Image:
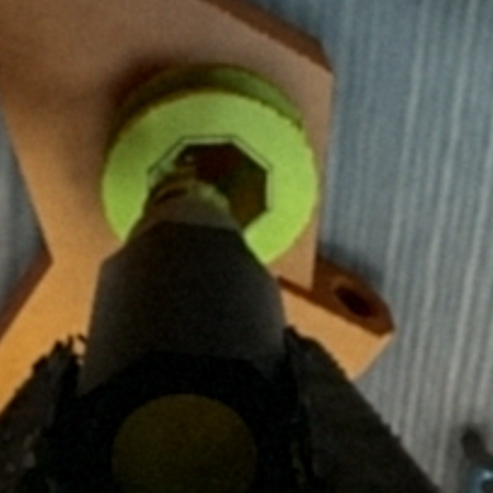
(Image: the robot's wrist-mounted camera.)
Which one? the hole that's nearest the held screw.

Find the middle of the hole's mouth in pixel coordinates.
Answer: (209, 192)

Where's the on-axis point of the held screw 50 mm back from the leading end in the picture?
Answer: (184, 434)

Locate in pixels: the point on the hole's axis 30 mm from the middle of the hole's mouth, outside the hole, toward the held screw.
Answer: (222, 321)

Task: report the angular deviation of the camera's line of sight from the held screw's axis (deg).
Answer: 24°

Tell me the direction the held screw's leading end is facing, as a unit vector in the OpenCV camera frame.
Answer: [-0.01, -0.21, 0.98]

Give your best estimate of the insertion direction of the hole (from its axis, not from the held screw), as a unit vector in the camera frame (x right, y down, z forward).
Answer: [-0.05, -0.36, 0.93]

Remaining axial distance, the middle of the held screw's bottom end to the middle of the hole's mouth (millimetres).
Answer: 12.0 mm

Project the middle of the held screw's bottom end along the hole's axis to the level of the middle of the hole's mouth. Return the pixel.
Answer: (183, 161)

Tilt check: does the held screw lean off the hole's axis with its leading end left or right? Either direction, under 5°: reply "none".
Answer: none

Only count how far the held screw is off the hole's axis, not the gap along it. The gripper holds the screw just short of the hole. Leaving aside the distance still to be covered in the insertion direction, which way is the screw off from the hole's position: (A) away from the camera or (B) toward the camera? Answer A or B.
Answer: B

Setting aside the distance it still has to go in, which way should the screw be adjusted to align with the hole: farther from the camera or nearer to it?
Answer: Farther

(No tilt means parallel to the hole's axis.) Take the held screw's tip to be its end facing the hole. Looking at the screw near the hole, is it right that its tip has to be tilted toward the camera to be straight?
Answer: Yes

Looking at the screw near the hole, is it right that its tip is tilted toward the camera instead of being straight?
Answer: No
